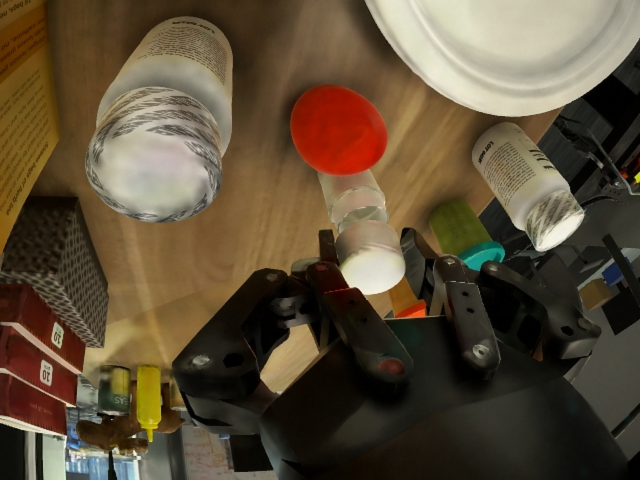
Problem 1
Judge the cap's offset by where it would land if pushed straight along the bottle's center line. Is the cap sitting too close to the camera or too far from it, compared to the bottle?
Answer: Too close
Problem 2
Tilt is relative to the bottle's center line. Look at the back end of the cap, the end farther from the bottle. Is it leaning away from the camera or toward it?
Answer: Toward it
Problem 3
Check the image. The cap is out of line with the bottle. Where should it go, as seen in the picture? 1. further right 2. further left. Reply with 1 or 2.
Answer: 1
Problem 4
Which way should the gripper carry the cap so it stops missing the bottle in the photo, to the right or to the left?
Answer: It should carry it to the right.
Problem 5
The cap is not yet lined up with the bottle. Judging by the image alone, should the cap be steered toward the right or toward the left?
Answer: Toward the right
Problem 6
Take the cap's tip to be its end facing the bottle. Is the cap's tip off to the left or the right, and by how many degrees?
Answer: The right, 4.6°
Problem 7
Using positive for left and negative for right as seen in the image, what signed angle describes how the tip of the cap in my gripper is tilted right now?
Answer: -4.6°
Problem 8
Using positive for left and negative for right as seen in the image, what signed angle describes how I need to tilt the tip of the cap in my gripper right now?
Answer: 4.6°
